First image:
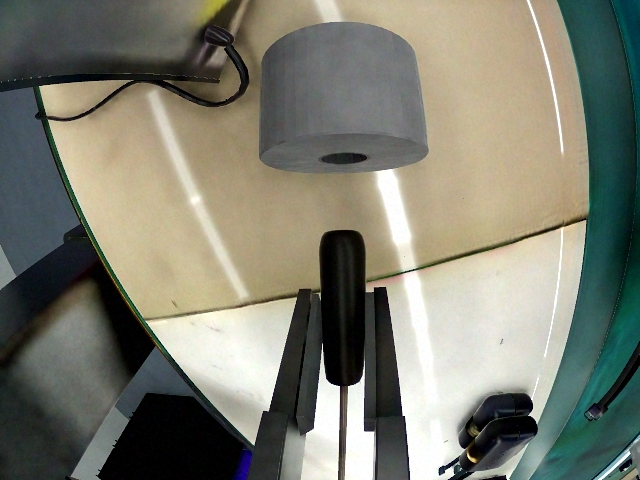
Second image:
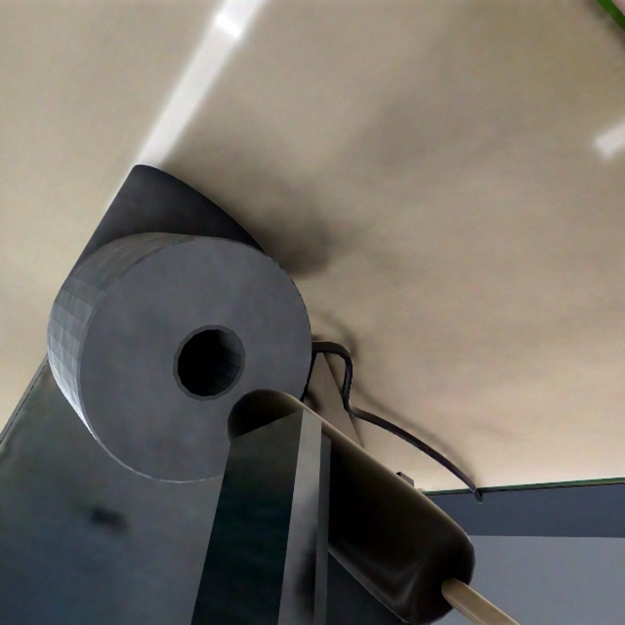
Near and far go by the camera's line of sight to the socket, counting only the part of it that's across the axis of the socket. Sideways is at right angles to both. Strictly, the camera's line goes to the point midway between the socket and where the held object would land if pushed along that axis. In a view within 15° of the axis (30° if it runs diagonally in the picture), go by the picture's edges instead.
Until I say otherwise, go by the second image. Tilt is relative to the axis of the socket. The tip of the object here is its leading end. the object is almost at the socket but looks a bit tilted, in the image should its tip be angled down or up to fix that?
its tip should be angled down.
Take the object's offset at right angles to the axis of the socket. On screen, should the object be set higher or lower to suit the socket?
higher
